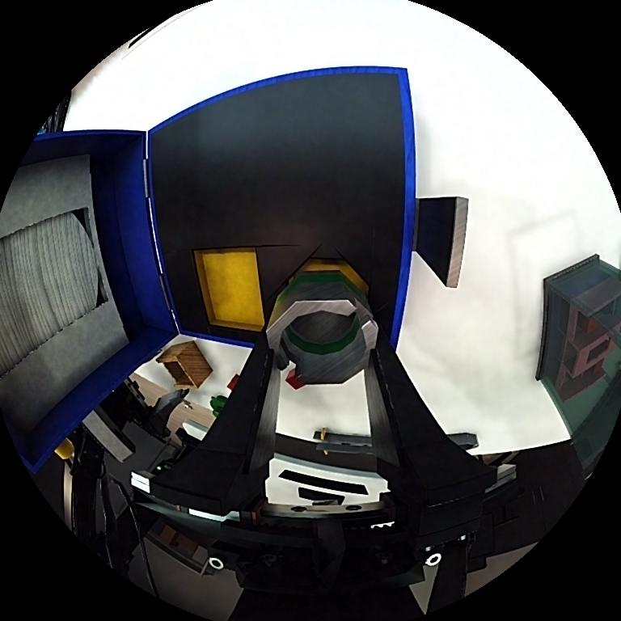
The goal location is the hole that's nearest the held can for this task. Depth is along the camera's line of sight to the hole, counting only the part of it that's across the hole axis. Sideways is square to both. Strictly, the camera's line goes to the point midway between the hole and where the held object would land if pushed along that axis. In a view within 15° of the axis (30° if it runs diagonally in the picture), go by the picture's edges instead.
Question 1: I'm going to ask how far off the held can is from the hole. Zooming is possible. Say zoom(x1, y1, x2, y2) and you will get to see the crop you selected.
zoom(230, 210, 400, 380)
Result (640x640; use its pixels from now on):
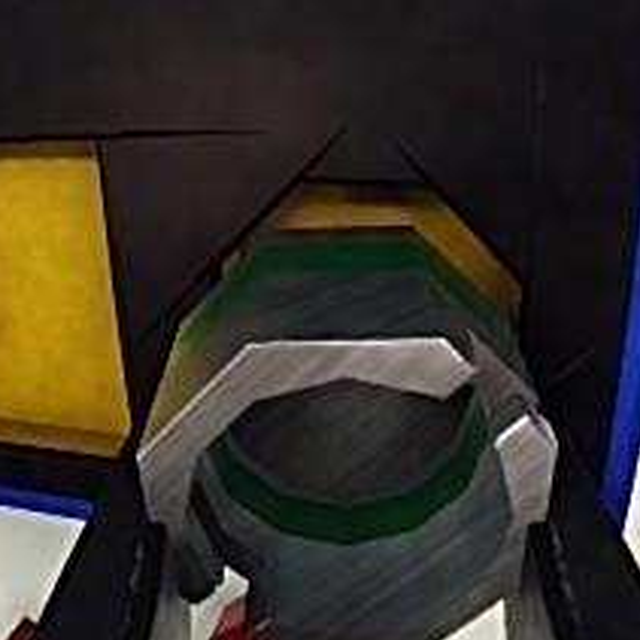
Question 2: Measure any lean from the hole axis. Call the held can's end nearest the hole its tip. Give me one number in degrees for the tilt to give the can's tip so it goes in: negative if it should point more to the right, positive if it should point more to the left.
-13°
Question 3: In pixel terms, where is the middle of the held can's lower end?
(344, 376)
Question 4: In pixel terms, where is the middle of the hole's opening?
(362, 336)
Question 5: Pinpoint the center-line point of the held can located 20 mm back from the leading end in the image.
(347, 465)
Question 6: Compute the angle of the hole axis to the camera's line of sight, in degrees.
27
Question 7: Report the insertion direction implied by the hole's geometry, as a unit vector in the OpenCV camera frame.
[0.25, -0.45, 0.86]
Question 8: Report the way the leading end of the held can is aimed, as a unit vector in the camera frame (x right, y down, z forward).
[0.03, -0.50, 0.87]
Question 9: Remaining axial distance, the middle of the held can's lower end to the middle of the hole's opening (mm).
12 mm
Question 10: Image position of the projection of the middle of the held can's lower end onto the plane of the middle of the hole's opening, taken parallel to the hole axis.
(361, 339)
